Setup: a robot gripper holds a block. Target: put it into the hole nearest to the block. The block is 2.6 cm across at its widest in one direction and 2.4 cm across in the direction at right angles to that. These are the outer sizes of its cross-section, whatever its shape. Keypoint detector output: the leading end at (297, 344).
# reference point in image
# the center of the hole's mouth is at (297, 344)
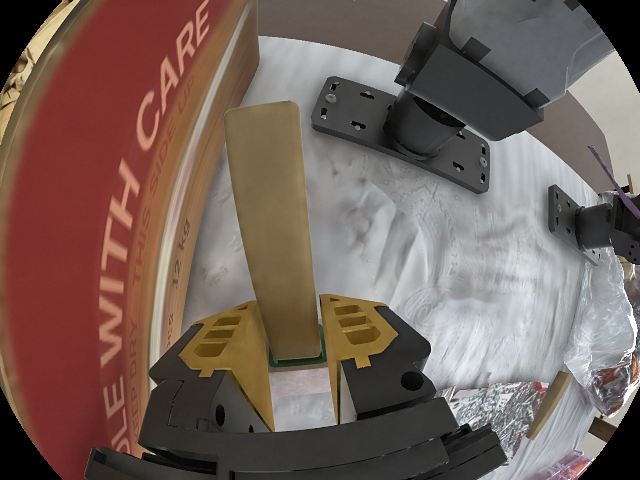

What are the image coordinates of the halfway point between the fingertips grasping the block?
(291, 308)
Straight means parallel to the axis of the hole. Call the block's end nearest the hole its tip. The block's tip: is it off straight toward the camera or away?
Toward, by 2°.
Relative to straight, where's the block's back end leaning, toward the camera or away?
It's leaning away from the camera.
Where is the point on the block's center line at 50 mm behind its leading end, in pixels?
(283, 269)
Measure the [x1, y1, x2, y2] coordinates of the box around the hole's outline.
[273, 326, 323, 364]
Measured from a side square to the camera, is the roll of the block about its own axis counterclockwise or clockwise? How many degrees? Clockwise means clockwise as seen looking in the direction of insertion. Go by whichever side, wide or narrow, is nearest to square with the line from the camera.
clockwise, 7 degrees
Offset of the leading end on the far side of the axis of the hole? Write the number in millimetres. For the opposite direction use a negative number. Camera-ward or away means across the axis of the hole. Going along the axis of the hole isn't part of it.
-4
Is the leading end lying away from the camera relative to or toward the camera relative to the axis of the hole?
toward
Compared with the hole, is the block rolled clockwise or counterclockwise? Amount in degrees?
clockwise, 2 degrees
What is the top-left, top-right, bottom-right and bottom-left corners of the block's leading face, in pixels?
(276, 331), (317, 328), (320, 357), (274, 361)
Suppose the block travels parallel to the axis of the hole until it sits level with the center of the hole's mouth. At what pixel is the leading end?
(298, 349)
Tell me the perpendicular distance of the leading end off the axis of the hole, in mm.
4 mm
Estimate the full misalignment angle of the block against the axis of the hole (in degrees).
2 degrees
